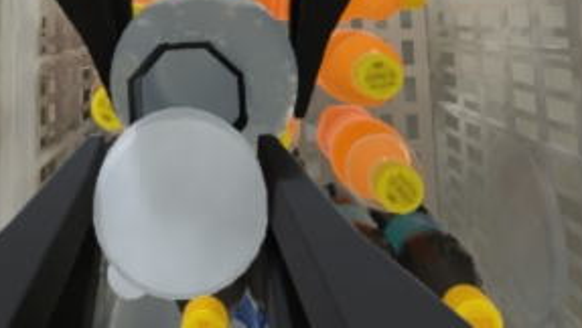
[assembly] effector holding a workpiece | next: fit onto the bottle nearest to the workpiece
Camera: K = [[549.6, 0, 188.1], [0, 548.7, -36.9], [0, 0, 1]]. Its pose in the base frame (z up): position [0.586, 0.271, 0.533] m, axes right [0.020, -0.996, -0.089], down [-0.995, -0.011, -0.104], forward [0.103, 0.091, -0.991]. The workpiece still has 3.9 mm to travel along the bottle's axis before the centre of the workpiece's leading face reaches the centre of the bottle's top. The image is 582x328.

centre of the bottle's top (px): (186, 102)
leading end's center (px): (181, 187)
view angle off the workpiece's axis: 16.9 deg
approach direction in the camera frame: [0.09, 0.10, 0.99]
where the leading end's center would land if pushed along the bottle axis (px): (183, 181)
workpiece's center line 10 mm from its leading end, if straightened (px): (175, 205)
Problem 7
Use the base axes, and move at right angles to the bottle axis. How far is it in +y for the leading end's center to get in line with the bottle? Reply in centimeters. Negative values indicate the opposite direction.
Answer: -0.03
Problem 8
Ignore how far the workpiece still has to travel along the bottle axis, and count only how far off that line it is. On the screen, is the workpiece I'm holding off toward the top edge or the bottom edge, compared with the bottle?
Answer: bottom
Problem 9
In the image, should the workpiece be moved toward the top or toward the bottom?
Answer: Top
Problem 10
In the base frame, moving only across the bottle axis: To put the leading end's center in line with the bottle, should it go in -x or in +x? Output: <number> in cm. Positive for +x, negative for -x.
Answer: 1.52
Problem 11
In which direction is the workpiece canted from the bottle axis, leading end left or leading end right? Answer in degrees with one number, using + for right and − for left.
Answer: -5.5
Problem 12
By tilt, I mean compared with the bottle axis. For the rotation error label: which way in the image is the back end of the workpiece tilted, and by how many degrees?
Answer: Right, 5.5°
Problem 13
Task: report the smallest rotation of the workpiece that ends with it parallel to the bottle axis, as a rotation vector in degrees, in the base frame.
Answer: [-5, 1, 0]
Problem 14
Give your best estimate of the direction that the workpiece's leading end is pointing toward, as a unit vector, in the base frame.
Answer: [0.01, 0.10, -1.00]
